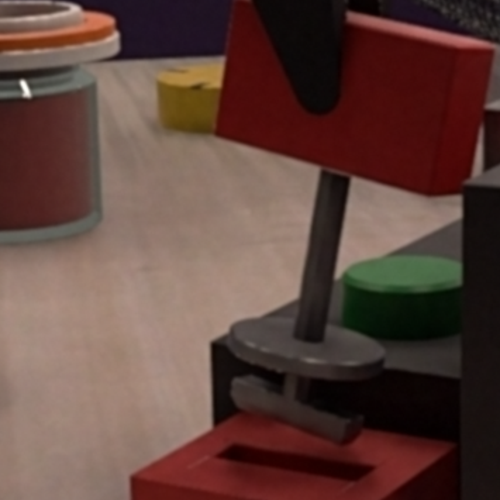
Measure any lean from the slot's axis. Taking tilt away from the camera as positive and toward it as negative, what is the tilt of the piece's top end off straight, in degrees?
+2°

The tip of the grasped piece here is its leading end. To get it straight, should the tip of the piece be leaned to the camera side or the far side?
Lean it 2° to the far side.

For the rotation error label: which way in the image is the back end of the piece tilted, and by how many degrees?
Right, 10°

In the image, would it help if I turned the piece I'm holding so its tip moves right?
Yes

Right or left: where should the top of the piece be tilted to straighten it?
left
